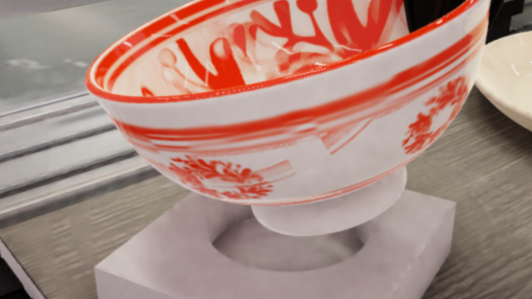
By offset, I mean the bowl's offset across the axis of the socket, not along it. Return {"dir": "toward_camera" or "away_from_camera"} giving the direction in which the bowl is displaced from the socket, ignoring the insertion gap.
{"dir": "toward_camera"}
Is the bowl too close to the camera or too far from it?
Too close
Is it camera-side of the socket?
Yes.
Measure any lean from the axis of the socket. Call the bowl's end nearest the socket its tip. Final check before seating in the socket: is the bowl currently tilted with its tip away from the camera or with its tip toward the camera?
It is tilted with its tip 2° toward the camera.
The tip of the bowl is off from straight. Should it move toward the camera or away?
away
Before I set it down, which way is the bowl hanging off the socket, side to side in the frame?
Right
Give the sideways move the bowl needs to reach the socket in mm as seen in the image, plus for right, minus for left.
-13 mm
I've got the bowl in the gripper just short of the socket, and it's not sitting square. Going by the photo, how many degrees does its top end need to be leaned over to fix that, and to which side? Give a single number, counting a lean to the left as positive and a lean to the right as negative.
-15°
